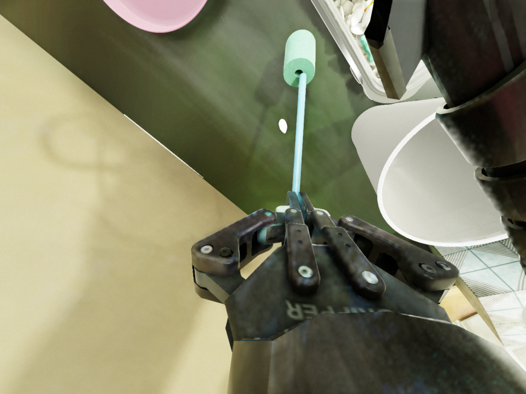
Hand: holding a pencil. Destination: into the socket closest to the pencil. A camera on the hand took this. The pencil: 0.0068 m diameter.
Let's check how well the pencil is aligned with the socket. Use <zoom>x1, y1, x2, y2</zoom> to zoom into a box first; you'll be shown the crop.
<zoom>250, 20, 350, 120</zoom>
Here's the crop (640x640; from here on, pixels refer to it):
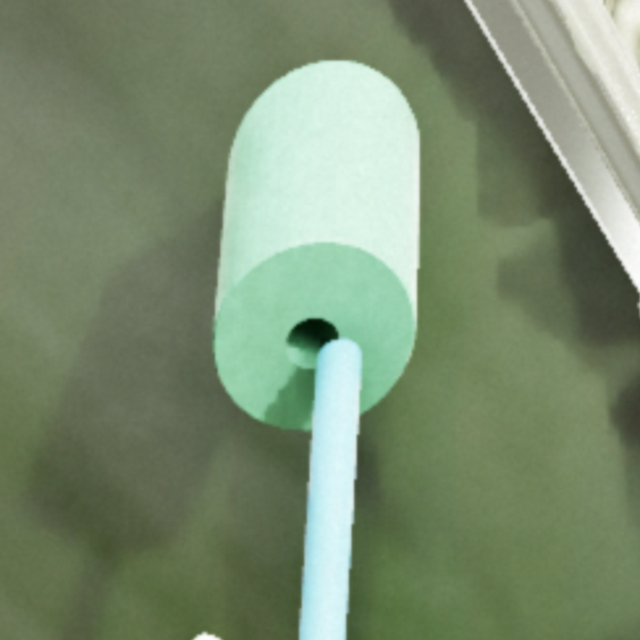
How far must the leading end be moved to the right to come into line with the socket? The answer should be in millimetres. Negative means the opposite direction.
-4.2
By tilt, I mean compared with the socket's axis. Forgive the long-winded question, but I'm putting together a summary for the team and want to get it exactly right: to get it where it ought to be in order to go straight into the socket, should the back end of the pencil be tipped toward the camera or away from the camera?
Toward
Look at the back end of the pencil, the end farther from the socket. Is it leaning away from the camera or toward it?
Away
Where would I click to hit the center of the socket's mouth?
(312, 343)
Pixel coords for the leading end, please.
(339, 352)
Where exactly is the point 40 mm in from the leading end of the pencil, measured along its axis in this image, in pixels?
(324, 596)
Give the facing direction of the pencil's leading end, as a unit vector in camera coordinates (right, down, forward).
[0.08, -0.99, 0.10]
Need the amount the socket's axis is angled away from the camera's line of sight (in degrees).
38°
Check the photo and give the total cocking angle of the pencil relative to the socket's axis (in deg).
12°
